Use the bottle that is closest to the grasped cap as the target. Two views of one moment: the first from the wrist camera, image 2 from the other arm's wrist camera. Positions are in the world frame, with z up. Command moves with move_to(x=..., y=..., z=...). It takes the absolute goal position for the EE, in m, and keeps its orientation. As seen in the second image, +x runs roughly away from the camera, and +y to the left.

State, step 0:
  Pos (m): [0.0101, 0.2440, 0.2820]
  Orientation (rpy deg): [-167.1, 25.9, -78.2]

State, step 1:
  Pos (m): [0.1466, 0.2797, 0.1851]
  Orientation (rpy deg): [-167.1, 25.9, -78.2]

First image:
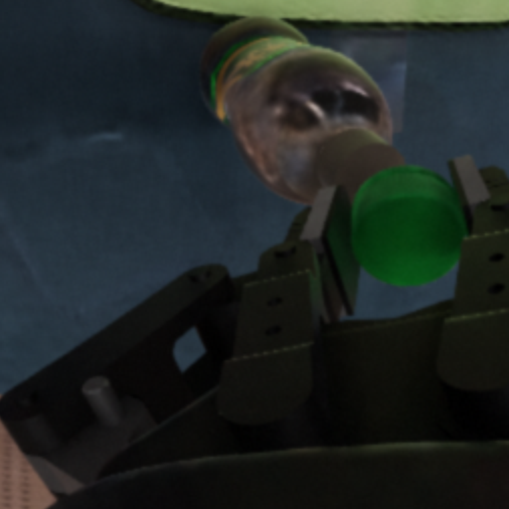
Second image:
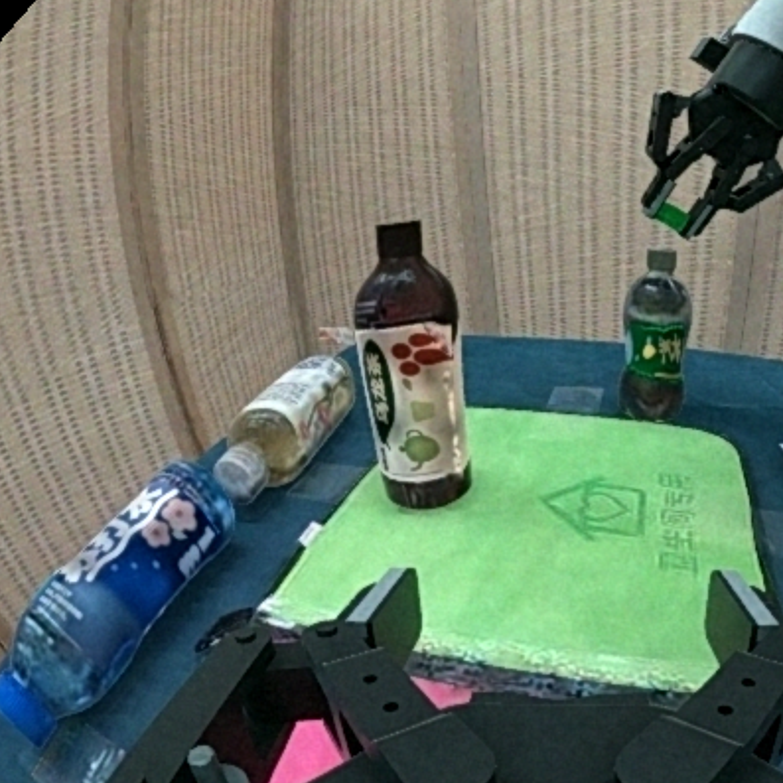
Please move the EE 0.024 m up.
move_to(x=0.1466, y=0.2797, z=0.2091)
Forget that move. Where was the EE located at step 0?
[0.0101, 0.2440, 0.2820]
